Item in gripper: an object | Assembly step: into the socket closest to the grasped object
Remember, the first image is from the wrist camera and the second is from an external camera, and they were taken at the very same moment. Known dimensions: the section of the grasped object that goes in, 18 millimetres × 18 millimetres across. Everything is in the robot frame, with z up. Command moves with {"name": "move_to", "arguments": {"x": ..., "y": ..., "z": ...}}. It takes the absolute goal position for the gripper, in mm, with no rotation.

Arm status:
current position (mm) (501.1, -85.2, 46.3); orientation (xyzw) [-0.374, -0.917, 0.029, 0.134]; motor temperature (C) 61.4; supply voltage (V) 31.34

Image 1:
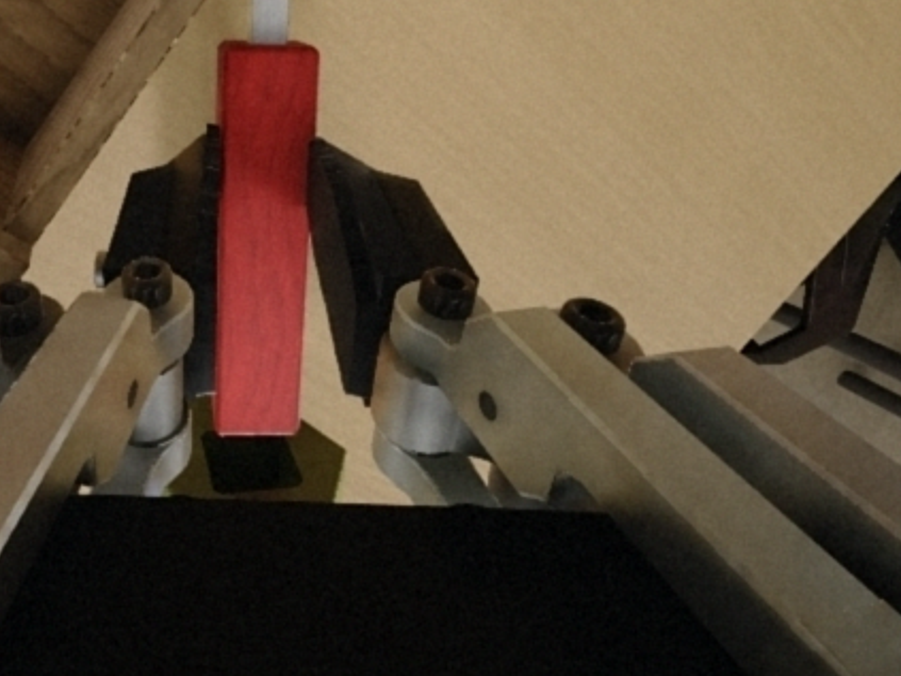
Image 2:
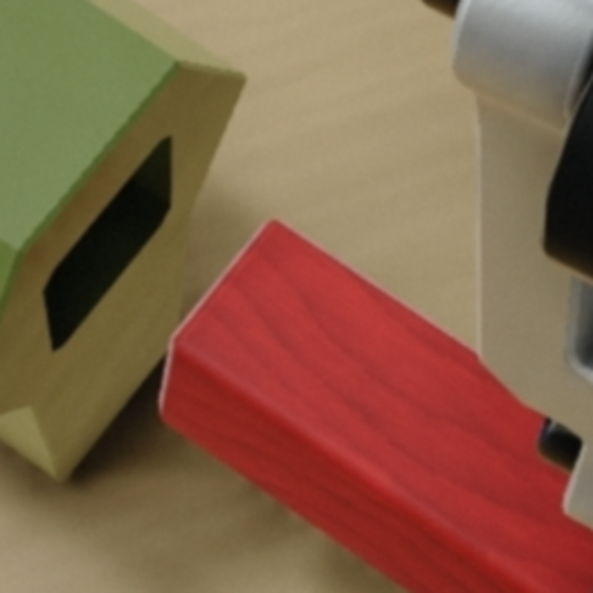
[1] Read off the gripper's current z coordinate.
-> 46.3 mm
